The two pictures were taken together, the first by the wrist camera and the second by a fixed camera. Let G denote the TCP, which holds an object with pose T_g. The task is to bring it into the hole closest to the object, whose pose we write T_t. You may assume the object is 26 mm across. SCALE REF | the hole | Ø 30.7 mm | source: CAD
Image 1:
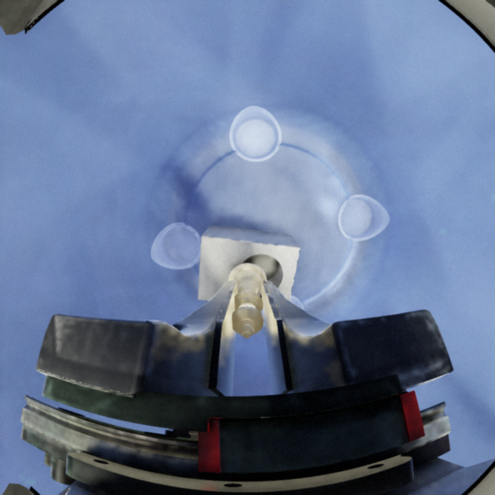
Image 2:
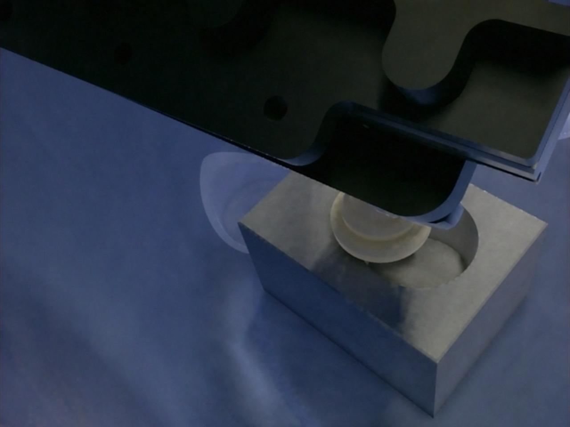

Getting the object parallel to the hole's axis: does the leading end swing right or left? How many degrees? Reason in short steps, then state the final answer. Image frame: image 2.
Leading end at x=381, y=220
10 mm back along its center line: x=379, y=198
If it were straight, that would be at x=379, y=197
The difference has a component of 0.2 px left
At about 4.08 px/mm, that's 0.2 / 4.08 = 0.0 mm
Its tail end leans asin(0.0 / 10) = 0° that way
So: 0°
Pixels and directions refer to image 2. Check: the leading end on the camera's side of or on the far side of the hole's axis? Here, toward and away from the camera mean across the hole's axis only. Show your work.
Image 2: leading end at x=381, y=220, hole at x=417, y=236
Image 1: leading end at x=247, y=280, hole at x=260, y=275
Let g be the gap along the axis, d the offset away from image 2's camera, and s the offset to the right in image 2
s ≈ -9.0 mm
In image 2 it looks 3.9 mm out along the axis: 0.56 g + 0.83 d + 0.04 s = 3.9
In image 1 it looks 2.6 mm out along the axis: 0.38 g - 0.84 d - 0.39 s = 2.6
Solving: g = 3.6 mm, d = 2.7 mm
So: Far side
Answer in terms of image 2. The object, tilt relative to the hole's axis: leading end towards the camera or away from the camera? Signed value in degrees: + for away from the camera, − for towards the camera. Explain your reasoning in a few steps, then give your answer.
If it were straight, the object would be seen about 35° from end-on
It's seen about 34° from end-on
Its tail end leans 35 - 34 = 1° towards the camera, so its leading end points away from the camera
So: 1
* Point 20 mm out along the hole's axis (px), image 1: x=262, y=287
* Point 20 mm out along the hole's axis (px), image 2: x=417, y=188
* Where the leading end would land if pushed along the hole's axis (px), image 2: x=382, y=228
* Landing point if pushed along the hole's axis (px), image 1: x=247, y=278
